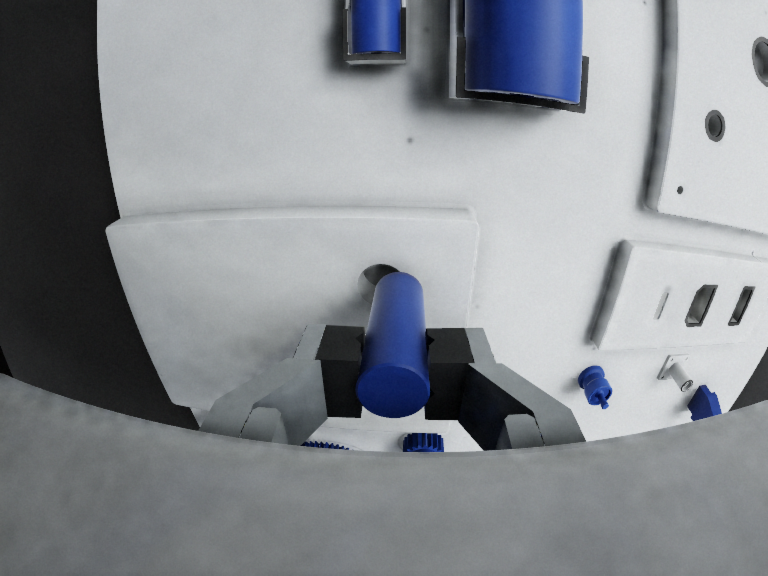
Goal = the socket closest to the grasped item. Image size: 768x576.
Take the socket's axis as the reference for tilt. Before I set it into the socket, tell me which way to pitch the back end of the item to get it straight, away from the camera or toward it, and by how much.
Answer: Away from the camera by 5°
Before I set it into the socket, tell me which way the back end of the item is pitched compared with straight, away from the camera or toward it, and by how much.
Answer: Toward the camera by 5°
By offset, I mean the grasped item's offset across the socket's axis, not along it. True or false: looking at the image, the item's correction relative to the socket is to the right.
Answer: False
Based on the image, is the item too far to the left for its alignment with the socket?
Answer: No
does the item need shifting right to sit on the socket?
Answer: no
